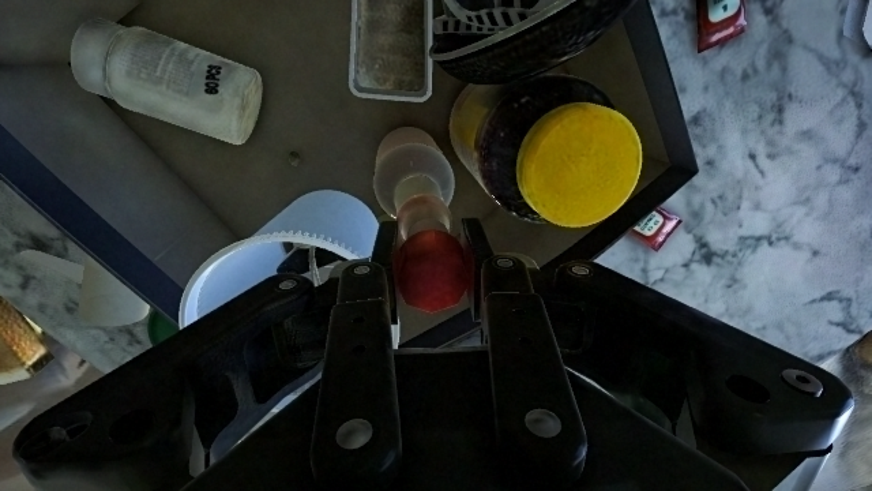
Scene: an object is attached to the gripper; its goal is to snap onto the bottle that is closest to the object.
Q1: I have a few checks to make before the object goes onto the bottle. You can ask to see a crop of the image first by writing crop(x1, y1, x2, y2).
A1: crop(370, 150, 510, 290)
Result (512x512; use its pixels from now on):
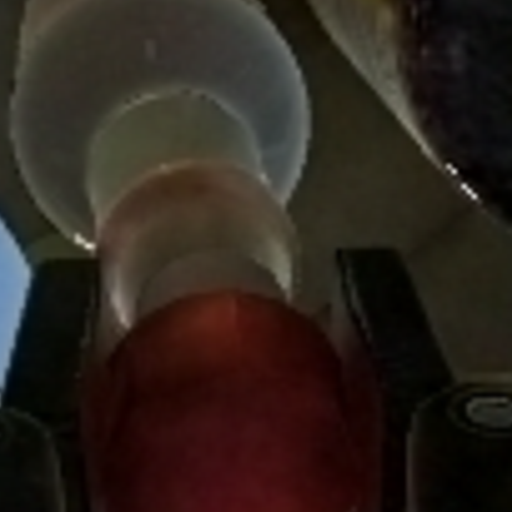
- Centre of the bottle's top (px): [212, 323]
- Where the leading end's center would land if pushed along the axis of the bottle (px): [200, 305]
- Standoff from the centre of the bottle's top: 25.6 mm
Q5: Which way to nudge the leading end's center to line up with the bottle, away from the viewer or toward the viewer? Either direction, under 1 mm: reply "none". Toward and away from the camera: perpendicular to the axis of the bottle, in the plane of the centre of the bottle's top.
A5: Away
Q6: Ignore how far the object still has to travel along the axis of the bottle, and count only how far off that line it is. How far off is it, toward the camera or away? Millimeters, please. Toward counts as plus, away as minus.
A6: +2.5 mm
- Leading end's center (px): [223, 400]
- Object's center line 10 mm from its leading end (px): [227, 457]
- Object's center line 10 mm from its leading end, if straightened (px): [234, 445]
